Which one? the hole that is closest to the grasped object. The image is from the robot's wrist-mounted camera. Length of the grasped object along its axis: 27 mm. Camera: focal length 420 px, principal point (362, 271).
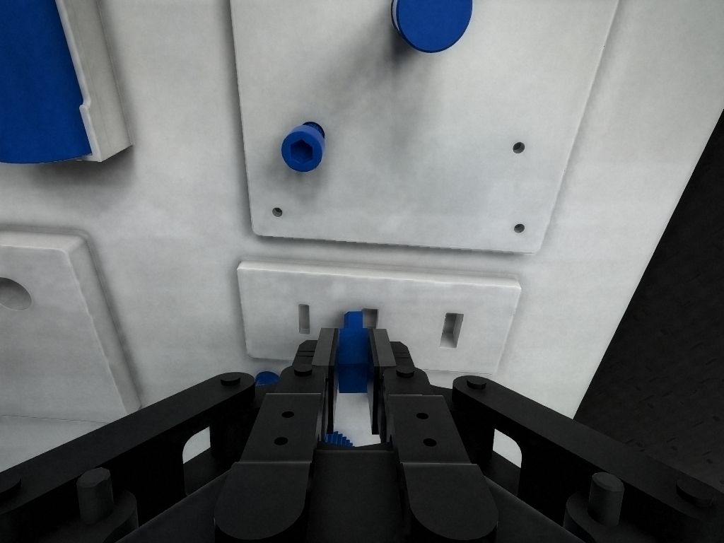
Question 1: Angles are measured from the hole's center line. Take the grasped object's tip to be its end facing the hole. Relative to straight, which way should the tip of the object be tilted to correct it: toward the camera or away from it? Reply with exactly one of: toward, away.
away
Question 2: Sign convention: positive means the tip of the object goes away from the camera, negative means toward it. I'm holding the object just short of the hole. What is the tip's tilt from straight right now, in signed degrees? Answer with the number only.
-12
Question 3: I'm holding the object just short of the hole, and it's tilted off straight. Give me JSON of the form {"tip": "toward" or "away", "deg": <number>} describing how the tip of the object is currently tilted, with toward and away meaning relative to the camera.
{"tip": "toward", "deg": 12}
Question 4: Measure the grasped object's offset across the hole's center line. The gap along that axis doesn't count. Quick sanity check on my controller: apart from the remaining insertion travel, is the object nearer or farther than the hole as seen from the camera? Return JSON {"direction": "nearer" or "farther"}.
{"direction": "nearer"}
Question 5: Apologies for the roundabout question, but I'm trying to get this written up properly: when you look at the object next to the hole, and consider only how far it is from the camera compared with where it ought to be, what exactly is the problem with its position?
It's too close to the camera
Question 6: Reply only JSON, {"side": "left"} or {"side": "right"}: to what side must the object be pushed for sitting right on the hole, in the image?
{"side": "right"}
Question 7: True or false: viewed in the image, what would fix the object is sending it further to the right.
True
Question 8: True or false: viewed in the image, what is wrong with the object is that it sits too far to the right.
False
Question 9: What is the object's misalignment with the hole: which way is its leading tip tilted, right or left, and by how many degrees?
Left, 4 degrees
